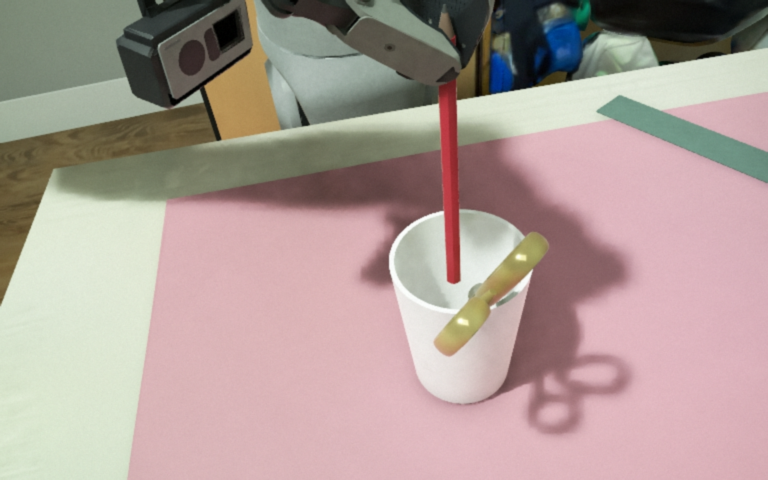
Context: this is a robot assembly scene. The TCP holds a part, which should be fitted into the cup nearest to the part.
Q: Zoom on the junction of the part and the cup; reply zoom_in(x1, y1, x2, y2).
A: zoom_in(310, 120, 580, 390)
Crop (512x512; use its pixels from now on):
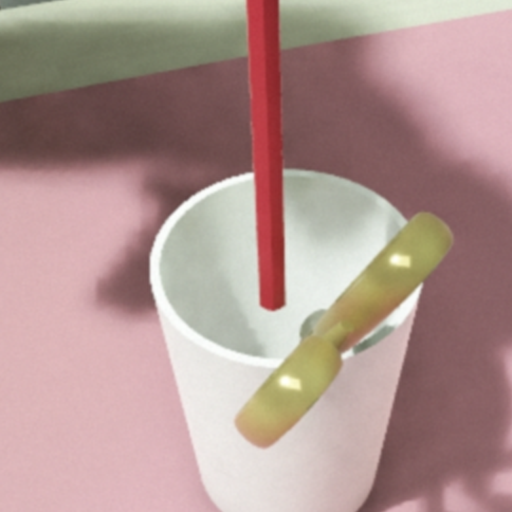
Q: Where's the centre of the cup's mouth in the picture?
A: (284, 261)
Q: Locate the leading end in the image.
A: (272, 300)
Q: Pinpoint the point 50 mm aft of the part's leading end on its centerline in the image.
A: (268, 173)
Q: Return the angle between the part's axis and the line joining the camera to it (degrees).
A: 43.0 degrees
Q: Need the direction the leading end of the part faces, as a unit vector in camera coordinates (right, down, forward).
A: [0.10, 0.73, 0.68]
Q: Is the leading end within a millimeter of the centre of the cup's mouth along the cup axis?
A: Yes
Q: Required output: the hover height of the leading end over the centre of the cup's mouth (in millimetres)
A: 0.2 mm
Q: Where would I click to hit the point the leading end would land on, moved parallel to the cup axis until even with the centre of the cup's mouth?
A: (272, 301)
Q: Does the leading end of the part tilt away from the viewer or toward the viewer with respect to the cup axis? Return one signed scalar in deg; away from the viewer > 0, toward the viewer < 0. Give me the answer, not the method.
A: -1.0
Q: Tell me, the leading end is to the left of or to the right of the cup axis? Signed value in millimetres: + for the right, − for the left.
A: -3.9
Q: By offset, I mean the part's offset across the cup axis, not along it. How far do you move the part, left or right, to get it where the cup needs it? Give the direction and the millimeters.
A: 3.9 mm right
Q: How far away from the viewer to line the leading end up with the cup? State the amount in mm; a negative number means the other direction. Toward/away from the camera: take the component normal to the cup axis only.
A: 16.2
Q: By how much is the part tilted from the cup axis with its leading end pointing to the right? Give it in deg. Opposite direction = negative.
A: 0.1
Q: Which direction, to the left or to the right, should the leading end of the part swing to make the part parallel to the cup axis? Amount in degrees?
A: Left, 0.1 degrees
